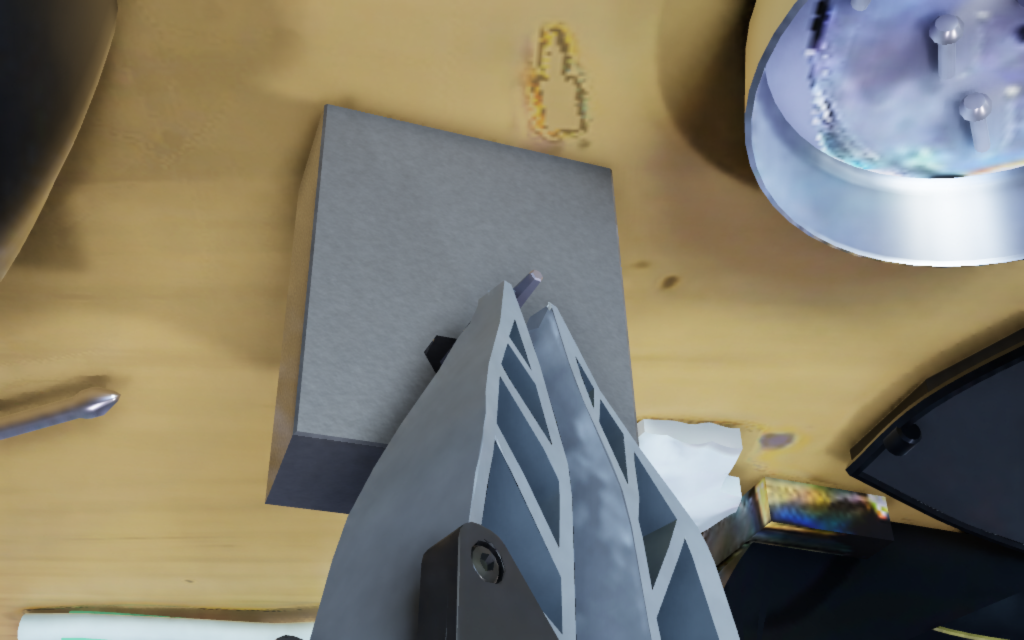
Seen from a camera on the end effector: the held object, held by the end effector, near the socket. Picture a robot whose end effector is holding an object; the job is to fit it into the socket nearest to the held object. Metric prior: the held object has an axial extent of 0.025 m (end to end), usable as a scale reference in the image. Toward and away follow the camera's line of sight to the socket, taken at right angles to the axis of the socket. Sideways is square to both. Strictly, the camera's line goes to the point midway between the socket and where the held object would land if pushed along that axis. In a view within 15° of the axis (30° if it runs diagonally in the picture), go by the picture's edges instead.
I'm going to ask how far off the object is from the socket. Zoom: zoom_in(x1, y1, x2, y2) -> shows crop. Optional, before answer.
zoom_in(380, 200, 620, 440)
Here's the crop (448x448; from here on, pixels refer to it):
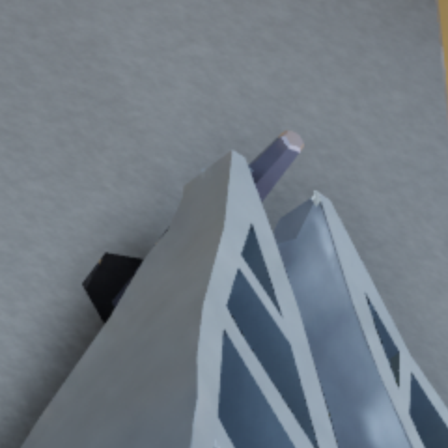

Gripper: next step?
Swing the object's back end 5.5 degrees to the left and 9.8 degrees toward the viewer, pivoting on its leading end. Move the object 0.25 cm to the left and 0.31 cm away from the viewer. Then push it straight in.

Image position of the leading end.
[146, 317]

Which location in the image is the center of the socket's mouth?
[127, 291]

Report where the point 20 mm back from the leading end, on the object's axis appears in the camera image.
[260, 172]

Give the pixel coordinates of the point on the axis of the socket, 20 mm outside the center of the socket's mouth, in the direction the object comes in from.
[202, 160]

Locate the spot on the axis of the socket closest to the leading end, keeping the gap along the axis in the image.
[136, 277]

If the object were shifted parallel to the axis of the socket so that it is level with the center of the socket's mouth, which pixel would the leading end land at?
[138, 331]
